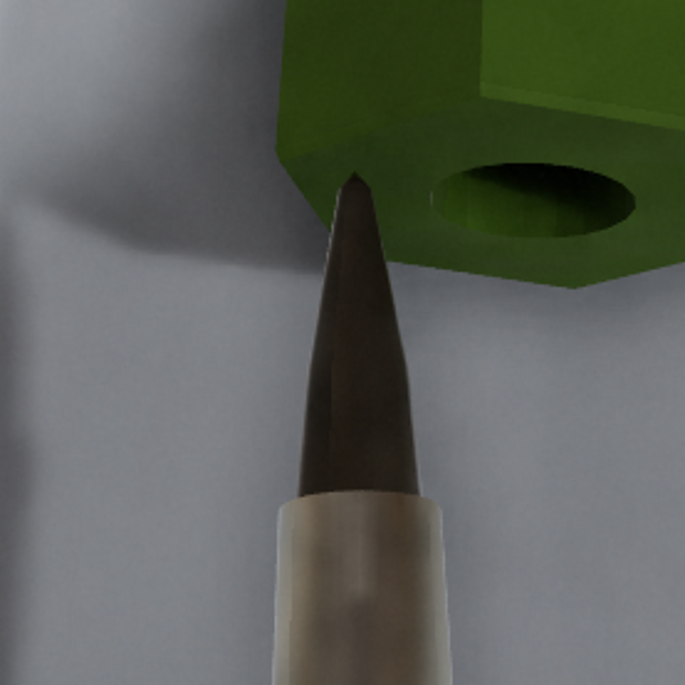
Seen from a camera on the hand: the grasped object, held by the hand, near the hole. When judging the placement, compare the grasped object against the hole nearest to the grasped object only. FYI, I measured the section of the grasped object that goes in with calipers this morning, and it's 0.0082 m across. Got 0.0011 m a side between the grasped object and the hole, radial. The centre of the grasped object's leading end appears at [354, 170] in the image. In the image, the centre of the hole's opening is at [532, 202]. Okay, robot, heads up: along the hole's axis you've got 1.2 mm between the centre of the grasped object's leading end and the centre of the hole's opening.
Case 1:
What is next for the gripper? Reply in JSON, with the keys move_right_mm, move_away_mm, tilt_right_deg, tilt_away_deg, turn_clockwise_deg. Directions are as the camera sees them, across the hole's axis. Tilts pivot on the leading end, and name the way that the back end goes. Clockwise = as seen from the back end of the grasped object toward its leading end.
{"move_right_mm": 8.9, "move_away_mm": 6.1, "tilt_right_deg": -4, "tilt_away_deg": -1, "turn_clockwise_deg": 0}
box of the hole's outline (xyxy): [430, 163, 635, 238]
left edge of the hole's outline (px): [429, 197]
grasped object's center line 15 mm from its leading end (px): [359, 471]
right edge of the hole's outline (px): [635, 206]
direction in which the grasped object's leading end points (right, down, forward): [0.00, -0.92, 0.39]
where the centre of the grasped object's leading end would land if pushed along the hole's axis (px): [356, 148]
